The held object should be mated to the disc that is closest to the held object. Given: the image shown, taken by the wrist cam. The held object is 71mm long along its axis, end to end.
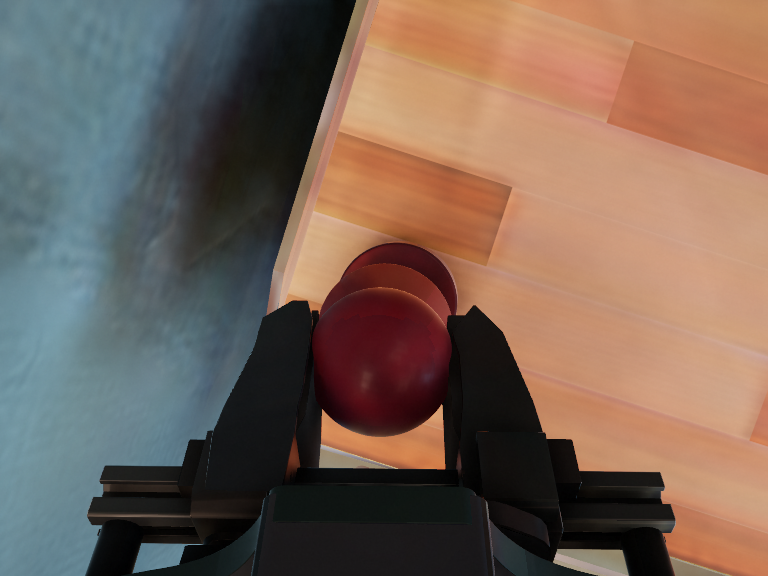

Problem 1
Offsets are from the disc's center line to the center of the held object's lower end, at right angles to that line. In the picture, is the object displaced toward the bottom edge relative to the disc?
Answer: Yes
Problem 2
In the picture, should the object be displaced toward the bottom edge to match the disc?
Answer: No
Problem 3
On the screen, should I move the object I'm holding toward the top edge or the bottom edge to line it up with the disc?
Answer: top
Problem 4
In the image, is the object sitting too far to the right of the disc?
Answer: No
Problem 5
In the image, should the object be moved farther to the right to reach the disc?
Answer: Yes
